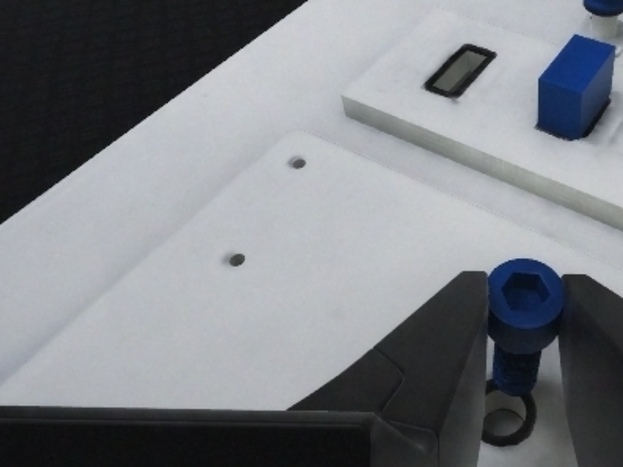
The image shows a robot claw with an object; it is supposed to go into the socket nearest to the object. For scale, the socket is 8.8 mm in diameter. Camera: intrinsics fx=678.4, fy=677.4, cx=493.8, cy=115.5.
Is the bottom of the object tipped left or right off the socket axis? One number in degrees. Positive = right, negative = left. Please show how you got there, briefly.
Bottom at [514, 376]
20 mm back along its center line: [521, 318]
If it were straight, that would be at [512, 317]
The difference has a component of 8.9 px right
At about 6.22 px/mm, that's 8.9 / 6.22 = 1.4 mm
Its upper end leans asin(1.4 / 20) = 4° that way, so its bottom points left
=> -4
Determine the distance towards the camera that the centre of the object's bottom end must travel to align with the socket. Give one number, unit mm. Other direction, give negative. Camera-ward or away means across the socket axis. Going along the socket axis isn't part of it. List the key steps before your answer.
Bottom at [514, 376], socket at [501, 411]
Gap along the axis ≈ 5.4 mm
Pushed straight in, it lands at [514, 389]
Its miss has a component of 21.2 px farther from the camera
Scale that way ≈ 5.36 px/mm
Offset = 21.2 / 5.36 = 4.0 mm
=> +4.0
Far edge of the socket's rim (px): [501, 387]
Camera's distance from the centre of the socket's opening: 13.5 cm
